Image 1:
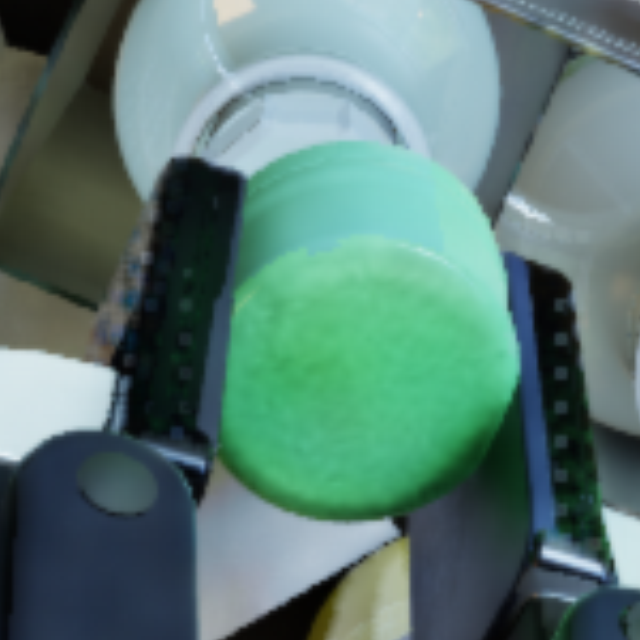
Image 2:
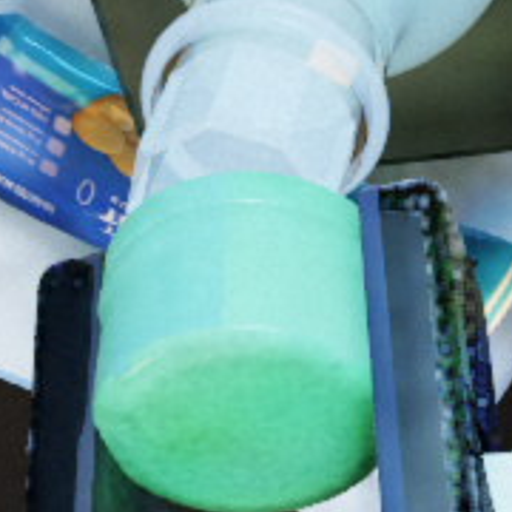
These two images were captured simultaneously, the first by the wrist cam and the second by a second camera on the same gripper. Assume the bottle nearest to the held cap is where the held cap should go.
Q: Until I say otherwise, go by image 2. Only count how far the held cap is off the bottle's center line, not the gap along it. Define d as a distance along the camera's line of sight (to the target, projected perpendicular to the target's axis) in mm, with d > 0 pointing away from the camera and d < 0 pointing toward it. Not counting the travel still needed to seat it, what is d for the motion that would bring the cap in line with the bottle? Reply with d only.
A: 2.8
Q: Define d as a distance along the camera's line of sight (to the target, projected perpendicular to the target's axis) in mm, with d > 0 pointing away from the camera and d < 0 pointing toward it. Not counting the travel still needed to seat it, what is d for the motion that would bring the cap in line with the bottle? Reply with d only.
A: 2.8
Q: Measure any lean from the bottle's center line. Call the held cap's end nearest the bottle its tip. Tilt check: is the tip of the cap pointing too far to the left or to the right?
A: left
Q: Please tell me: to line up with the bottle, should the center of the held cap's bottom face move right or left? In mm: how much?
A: left, 3.9 mm
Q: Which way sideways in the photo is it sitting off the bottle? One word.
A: right
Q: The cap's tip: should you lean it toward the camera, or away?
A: away
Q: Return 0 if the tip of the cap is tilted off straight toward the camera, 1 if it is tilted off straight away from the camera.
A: 0
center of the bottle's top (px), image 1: [297, 229]
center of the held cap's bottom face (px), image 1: [347, 280]
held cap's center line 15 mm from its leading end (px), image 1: [357, 370]
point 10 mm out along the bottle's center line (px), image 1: [294, 258]
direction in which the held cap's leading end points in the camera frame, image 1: [-0.14, -0.26, 0.95]
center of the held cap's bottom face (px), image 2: [250, 277]
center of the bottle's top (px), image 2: [229, 208]
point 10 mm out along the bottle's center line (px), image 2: [206, 271]
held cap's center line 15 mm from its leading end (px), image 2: [245, 409]
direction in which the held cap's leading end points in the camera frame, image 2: [0.02, -0.74, 0.67]
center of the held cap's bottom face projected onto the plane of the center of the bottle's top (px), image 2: [274, 199]
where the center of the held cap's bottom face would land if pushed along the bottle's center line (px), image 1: [347, 244]
